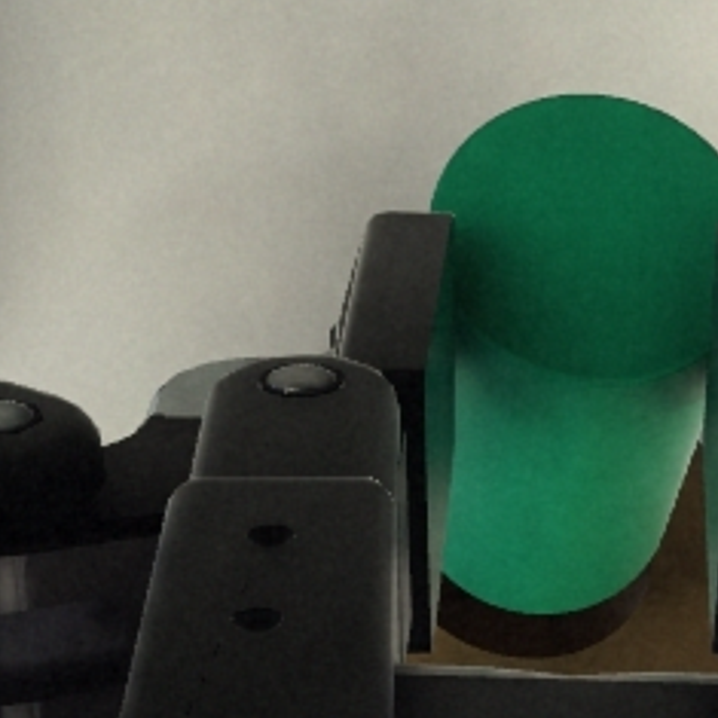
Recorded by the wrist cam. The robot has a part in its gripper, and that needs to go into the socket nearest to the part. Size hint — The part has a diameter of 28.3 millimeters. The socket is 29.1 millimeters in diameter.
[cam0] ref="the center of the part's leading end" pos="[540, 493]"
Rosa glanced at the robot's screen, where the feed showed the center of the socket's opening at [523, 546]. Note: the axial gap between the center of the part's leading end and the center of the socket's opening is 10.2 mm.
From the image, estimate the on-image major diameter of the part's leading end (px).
261

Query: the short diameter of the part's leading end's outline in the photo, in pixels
238

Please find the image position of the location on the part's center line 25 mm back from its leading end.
[560, 397]

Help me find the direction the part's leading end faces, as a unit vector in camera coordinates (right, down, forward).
[-0.18, 0.36, 0.91]

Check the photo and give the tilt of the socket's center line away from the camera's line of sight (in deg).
34

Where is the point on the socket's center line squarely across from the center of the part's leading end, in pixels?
[536, 495]

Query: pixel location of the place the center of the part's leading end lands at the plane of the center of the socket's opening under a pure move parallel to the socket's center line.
[526, 543]

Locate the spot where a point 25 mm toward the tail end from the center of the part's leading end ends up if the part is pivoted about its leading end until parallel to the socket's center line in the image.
[576, 353]

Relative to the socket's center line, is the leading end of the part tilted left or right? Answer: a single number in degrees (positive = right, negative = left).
1

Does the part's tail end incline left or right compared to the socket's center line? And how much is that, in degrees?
1° left

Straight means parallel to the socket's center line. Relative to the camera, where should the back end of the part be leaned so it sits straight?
Away from the camera

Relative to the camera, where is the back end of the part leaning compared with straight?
Toward the camera

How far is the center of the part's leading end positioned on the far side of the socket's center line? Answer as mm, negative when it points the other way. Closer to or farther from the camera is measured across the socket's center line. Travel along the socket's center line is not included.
0

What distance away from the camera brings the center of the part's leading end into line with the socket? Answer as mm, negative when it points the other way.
0
